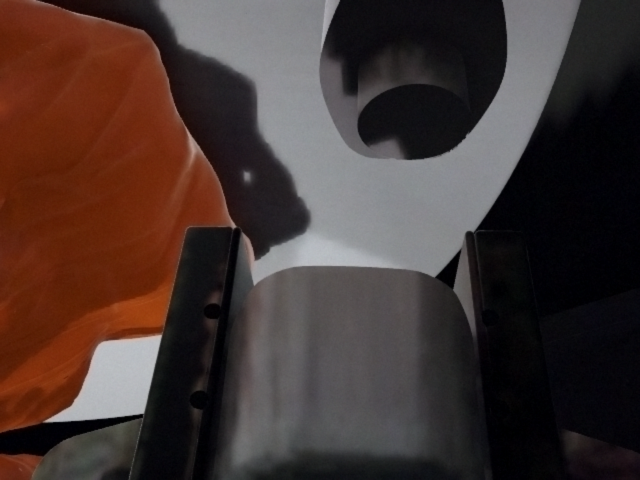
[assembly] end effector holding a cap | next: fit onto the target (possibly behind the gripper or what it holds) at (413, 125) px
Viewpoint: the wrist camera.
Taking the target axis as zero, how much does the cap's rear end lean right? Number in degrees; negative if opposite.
0.5
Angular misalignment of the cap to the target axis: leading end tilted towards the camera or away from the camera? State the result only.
Away
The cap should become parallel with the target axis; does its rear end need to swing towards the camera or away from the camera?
Away
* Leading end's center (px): [349, 368]
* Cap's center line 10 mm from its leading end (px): [347, 444]
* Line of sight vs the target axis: 47.5°
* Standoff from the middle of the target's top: 41.5 mm
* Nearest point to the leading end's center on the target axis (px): [423, 369]
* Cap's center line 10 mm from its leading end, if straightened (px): [347, 447]
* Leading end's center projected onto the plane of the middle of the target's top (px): [354, 126]
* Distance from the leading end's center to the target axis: 9.5 mm
